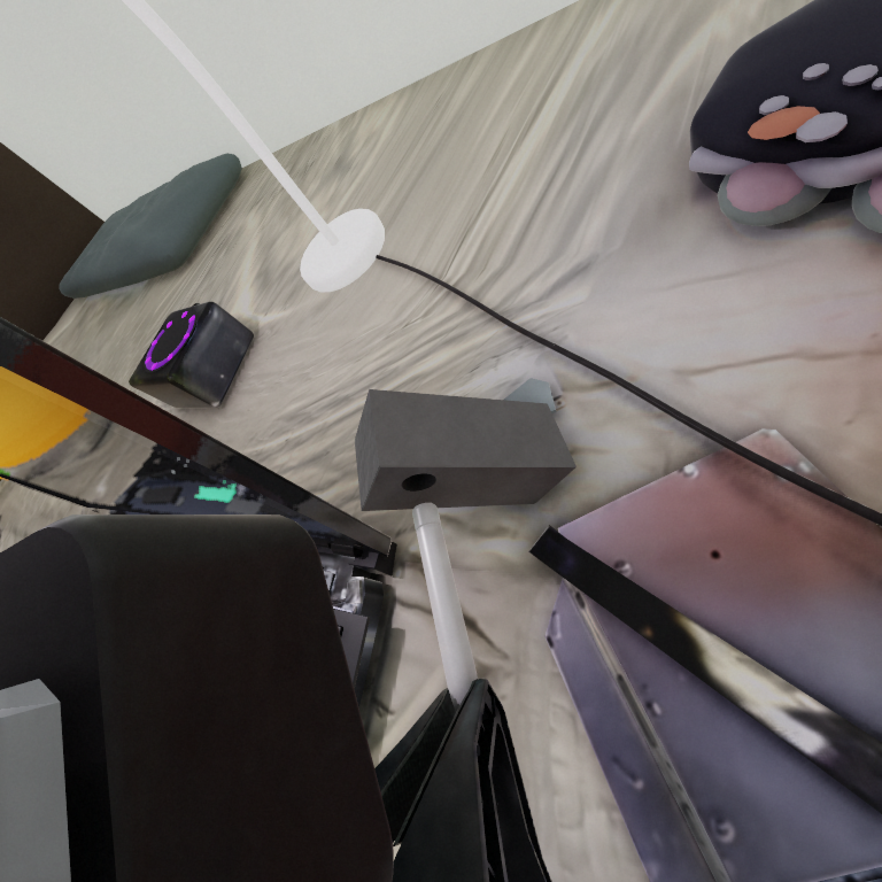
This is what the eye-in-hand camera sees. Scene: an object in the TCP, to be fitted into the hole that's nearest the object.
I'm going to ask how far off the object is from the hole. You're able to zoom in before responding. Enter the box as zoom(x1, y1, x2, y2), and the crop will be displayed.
zoom(370, 450, 530, 610)
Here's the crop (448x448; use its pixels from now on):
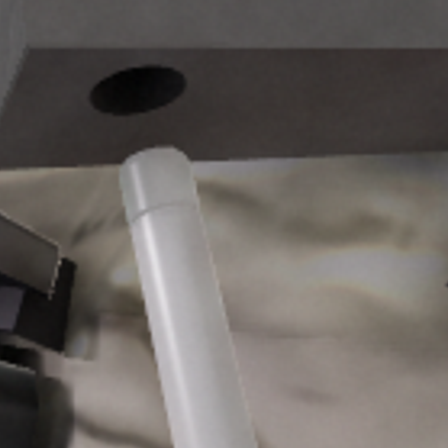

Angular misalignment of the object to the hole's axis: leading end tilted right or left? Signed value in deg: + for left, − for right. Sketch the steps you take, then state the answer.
Leading end at (151, 158)
30 mm back along its center line: (196, 363)
If it were straight, that would be at (192, 363)
The difference has a component of 4.7 px right
At about 7.52 px/mm, that's 4.7 / 7.52 = 0.6 mm
Its back end leans asin(0.6 / 30) = 1° that way, so its leading end points left
=> 1

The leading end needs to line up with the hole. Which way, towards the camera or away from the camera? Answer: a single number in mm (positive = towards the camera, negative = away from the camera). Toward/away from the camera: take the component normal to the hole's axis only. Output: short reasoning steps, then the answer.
Leading end at (151, 158), hole at (138, 91)
Gap along the axis ≈ 8.8 mm
Pushed straight in, it lands at (141, 106)
Its miss has a component of 15.3 px away from the camera
Scale that way ≈ 3.04 px/mm
Offset = 15.3 / 3.04 = 5.0 mm
=> 5.0

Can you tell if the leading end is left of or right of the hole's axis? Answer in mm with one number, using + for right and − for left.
0.1

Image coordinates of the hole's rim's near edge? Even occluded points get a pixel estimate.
(133, 67)

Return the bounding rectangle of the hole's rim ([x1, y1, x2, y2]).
[89, 65, 186, 115]

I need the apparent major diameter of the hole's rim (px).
99 px

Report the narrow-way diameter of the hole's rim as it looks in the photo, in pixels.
46 px

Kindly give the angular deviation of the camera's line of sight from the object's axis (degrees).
67 deg

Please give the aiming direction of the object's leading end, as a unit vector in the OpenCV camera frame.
[-0.22, -0.82, 0.52]

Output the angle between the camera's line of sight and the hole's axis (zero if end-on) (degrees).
62 deg
